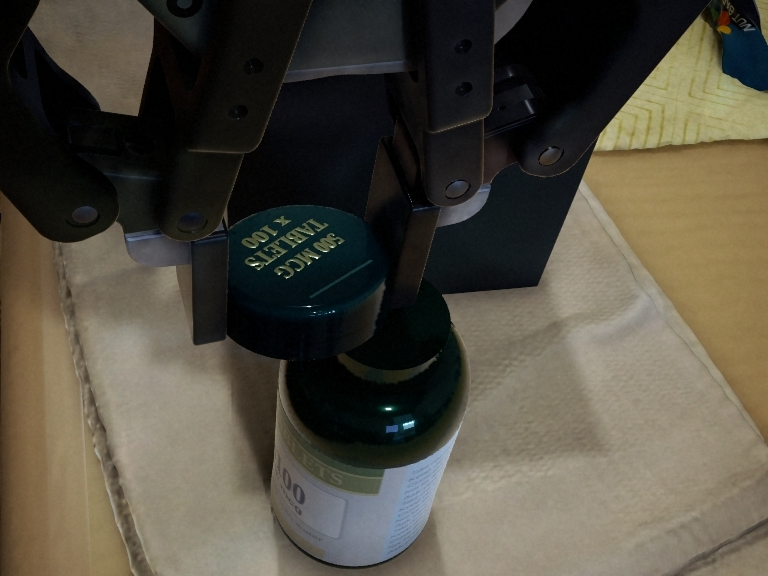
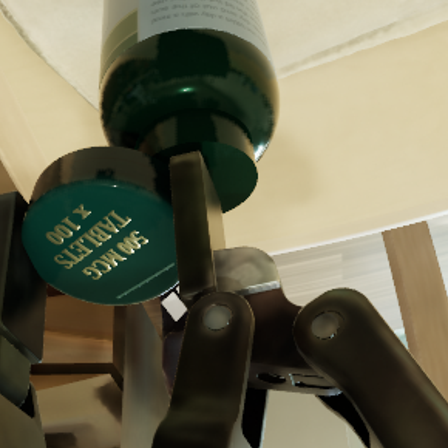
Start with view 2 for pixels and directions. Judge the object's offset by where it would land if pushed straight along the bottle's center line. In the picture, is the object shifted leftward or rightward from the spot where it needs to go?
It's shifted leftward.
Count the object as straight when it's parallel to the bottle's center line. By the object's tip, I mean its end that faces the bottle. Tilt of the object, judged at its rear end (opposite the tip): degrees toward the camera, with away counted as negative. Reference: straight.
13°
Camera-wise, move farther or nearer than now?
Nearer
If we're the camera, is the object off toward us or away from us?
away from us
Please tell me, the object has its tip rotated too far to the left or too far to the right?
Too far to the right.
